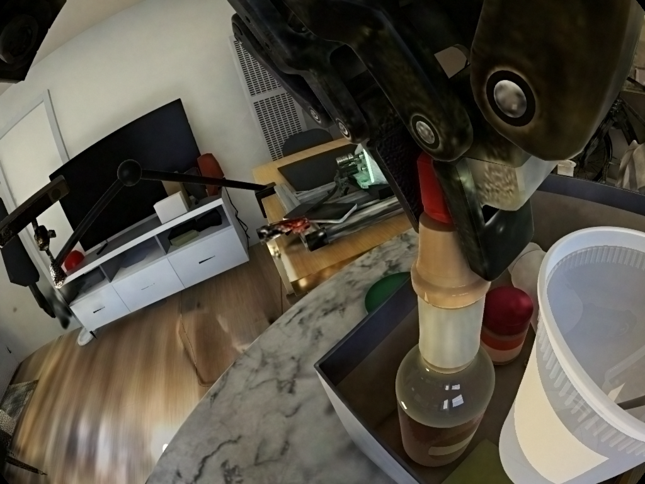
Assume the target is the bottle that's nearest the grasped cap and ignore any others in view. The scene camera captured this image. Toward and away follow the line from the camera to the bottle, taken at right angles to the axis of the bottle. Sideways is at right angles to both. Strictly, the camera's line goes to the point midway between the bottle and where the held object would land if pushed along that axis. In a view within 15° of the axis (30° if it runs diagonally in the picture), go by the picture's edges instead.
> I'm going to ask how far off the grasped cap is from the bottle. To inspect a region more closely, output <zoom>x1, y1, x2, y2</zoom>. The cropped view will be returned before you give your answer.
<zoom>400, 150, 550, 300</zoom>
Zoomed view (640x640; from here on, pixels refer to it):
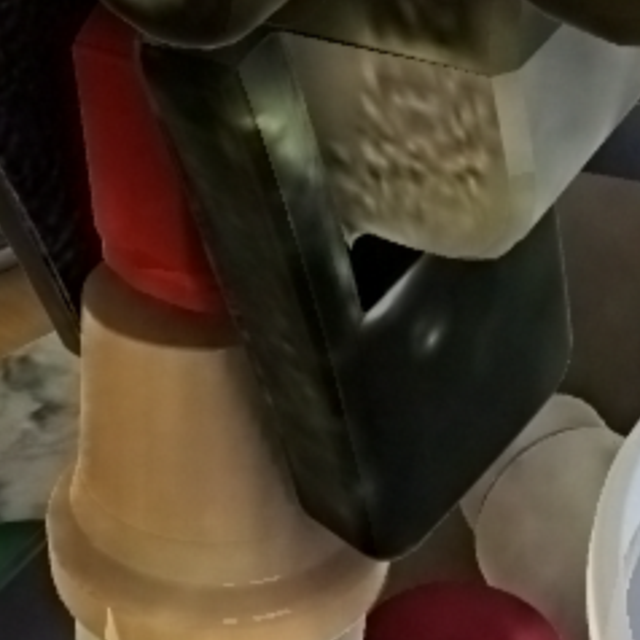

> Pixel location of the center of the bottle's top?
(211, 280)

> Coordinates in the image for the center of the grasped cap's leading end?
(274, 233)

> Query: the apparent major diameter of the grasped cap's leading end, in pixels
343

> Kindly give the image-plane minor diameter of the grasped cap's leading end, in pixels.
153

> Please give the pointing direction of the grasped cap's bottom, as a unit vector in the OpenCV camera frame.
[0.25, 0.85, 0.46]

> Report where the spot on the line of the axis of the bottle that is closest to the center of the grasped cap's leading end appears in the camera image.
(209, 254)

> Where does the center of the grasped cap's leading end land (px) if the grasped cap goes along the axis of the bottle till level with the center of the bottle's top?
(275, 258)

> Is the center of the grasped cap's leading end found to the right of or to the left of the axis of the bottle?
Right

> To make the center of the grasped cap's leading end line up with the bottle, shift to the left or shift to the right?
Left

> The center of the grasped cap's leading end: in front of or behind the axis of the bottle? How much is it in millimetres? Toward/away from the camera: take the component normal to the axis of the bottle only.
2.8 mm behind

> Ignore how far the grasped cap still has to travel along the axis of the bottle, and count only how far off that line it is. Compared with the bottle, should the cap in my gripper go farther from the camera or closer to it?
It should go closer to the camera.

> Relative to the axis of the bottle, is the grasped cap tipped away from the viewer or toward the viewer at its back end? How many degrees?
1 degree away

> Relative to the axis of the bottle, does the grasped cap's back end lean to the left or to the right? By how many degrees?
1 degree right

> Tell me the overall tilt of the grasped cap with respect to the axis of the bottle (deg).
1
